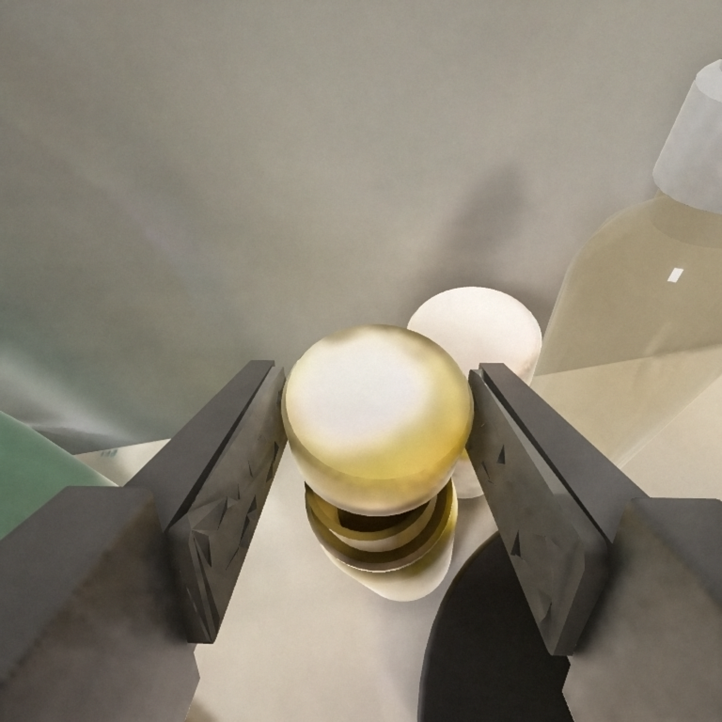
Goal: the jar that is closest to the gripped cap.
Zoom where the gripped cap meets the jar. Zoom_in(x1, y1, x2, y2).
zoom_in(230, 300, 550, 620)
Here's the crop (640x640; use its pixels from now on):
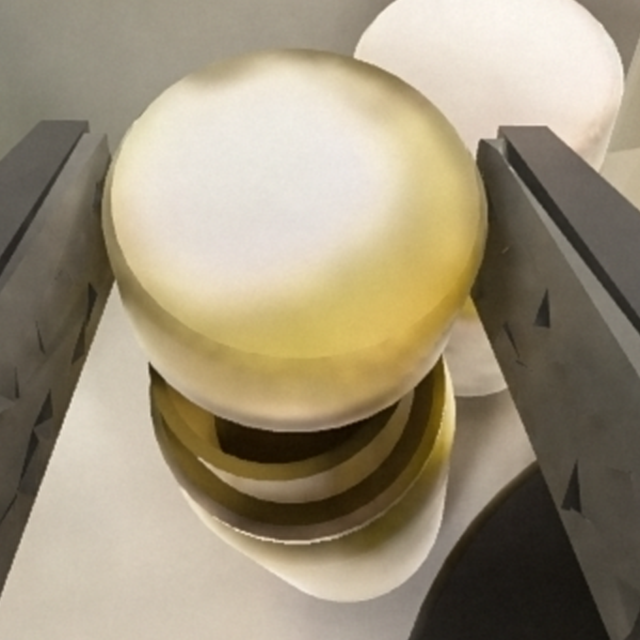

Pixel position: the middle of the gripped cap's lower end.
(289, 262)

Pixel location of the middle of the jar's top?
(277, 335)

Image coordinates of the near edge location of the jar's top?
(326, 473)

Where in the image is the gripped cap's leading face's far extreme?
(241, 136)

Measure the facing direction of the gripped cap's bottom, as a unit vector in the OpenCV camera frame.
[0.00, 0.62, 0.79]

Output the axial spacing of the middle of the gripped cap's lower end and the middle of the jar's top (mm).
5.6

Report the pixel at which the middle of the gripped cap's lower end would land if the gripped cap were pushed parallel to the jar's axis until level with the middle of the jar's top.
(297, 286)

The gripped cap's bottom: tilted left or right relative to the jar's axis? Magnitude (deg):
9.6 deg left

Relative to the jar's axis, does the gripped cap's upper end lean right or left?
Right

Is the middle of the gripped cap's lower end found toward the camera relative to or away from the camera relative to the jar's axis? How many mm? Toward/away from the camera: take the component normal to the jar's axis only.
4.0 mm away

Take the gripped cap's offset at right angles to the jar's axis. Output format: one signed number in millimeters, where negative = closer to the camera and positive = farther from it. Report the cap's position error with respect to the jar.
4.0
